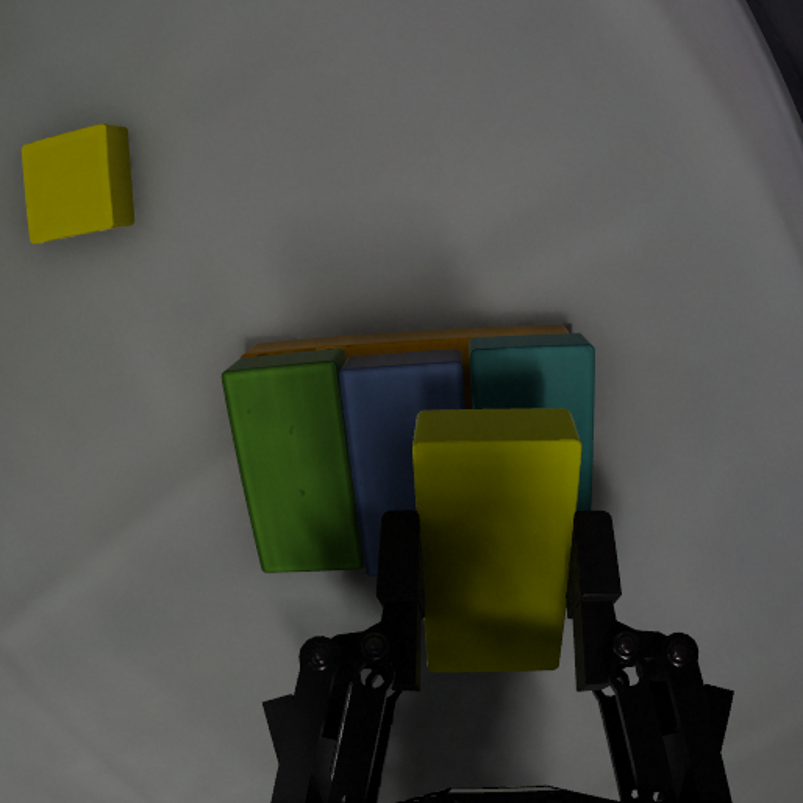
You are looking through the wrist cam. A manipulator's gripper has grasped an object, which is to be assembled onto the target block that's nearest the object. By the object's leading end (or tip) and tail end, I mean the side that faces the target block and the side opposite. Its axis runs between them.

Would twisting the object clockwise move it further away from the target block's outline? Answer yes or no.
Yes
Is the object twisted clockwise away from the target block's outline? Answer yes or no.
Yes
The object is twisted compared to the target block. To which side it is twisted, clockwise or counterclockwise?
Clockwise
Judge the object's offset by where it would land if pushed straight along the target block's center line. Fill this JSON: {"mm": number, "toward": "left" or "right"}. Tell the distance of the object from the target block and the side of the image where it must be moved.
{"mm": 20, "toward": "left"}
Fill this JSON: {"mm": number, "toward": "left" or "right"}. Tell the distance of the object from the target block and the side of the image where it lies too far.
{"mm": 20, "toward": "right"}
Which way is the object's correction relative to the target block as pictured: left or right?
Left
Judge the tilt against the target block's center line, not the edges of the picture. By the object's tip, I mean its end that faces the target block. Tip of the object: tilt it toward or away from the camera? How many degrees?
Away, 6°
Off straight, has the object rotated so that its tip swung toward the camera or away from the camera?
Toward the camera
